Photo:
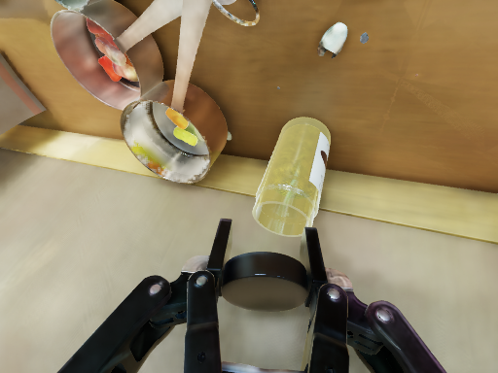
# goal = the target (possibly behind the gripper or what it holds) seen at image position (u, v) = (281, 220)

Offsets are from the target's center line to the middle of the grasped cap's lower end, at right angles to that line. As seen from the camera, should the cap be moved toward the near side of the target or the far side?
far

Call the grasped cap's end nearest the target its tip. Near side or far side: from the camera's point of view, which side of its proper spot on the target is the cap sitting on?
Near side

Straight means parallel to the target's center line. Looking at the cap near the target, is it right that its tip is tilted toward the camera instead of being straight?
No

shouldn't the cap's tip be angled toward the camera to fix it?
yes

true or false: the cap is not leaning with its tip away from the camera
false

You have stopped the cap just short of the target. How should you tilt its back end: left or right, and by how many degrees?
Left, 15°

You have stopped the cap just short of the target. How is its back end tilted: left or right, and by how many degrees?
Right, 15°
